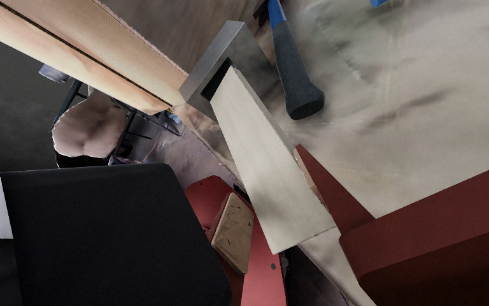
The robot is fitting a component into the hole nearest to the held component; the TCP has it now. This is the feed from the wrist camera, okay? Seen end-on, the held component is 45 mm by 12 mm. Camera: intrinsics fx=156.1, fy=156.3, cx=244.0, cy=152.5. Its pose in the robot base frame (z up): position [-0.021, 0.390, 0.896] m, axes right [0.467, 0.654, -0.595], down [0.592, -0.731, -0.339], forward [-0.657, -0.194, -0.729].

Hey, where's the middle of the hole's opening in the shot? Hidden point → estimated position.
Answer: (218, 80)
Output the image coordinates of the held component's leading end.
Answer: (224, 87)
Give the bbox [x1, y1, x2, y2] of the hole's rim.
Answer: [199, 56, 237, 102]
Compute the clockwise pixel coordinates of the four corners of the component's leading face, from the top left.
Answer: (230, 64), (239, 70), (218, 105), (209, 101)
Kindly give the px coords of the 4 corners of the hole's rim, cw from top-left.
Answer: (227, 56), (237, 67), (210, 102), (199, 94)
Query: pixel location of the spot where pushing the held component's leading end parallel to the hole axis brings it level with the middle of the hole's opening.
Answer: (220, 84)
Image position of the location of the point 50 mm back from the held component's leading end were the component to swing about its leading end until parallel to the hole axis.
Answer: (245, 105)
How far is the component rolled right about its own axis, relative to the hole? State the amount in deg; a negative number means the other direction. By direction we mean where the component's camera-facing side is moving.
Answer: -15
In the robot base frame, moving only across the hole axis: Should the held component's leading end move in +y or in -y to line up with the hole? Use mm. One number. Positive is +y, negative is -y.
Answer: +1.3
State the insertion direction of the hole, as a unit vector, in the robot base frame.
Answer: [-1.00, 0.00, 0.00]
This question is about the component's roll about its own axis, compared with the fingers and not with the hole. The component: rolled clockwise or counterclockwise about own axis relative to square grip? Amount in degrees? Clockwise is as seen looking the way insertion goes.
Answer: Counterclockwise, 16°
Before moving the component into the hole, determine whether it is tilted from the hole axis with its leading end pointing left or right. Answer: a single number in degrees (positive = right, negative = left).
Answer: +6
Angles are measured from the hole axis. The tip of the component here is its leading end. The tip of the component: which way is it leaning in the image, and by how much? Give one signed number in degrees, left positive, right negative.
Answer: -6°
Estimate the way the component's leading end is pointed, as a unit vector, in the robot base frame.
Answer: [-0.97, 0.22, 0.08]
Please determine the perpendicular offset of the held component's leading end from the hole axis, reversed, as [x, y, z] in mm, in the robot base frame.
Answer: [0.0, 1.3, 4.5]
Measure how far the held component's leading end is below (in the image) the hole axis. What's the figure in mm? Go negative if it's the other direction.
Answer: +4.2
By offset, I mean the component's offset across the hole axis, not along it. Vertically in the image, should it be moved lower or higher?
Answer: Higher
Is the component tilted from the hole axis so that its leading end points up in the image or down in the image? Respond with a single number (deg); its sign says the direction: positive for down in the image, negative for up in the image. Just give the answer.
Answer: -12
